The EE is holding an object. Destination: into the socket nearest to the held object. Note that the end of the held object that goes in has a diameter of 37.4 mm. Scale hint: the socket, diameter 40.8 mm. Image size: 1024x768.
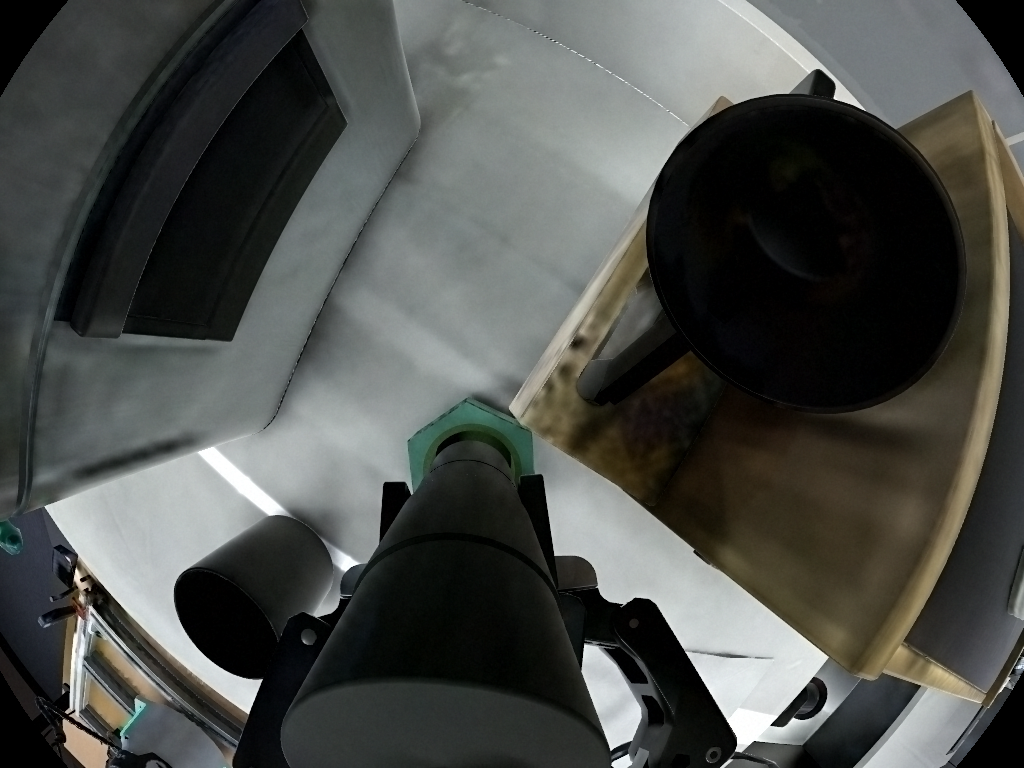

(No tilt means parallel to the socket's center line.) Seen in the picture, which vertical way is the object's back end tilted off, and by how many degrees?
Up, 2°

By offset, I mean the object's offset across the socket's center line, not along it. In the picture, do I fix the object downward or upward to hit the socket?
Fix it upward in the picture.

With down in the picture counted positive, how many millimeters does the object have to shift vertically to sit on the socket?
-0.9 mm

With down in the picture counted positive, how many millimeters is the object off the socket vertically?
0.9 mm
